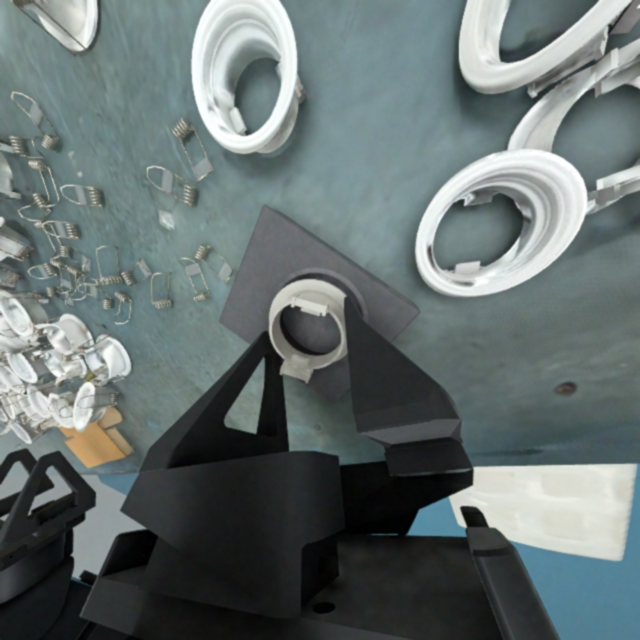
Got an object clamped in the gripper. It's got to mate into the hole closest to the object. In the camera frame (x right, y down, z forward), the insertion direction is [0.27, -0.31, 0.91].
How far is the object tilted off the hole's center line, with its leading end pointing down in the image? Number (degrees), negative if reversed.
-3
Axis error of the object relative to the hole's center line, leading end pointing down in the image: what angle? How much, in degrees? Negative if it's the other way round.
-3
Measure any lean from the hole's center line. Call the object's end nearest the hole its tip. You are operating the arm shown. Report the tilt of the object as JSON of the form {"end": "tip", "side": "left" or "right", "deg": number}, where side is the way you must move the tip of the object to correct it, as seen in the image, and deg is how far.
{"end": "tip", "side": "right", "deg": 4}
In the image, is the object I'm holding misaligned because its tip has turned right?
No
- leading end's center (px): (312, 324)
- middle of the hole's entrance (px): (315, 320)
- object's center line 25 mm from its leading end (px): (301, 342)
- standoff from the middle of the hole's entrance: 2.9 mm
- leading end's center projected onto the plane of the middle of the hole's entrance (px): (313, 323)
